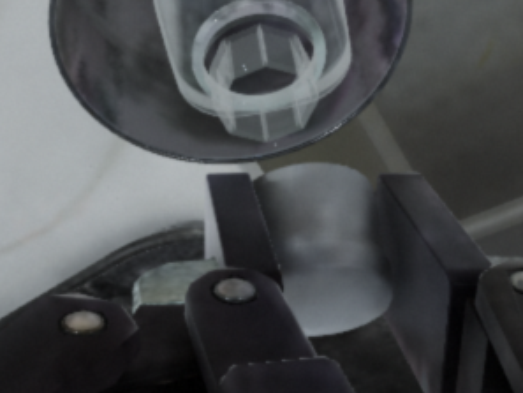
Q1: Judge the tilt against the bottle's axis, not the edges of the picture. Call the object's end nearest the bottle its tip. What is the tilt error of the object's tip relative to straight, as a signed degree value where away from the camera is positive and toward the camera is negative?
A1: -14°
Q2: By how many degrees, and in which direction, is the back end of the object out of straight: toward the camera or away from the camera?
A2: 14°, away from the camera
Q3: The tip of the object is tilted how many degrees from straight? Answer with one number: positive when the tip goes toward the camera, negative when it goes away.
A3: +14°
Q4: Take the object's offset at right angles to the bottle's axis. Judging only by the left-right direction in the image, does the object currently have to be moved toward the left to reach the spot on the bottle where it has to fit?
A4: Yes
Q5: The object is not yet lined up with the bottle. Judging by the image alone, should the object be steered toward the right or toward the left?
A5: Toward the left
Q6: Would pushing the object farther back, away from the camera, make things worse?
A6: Yes
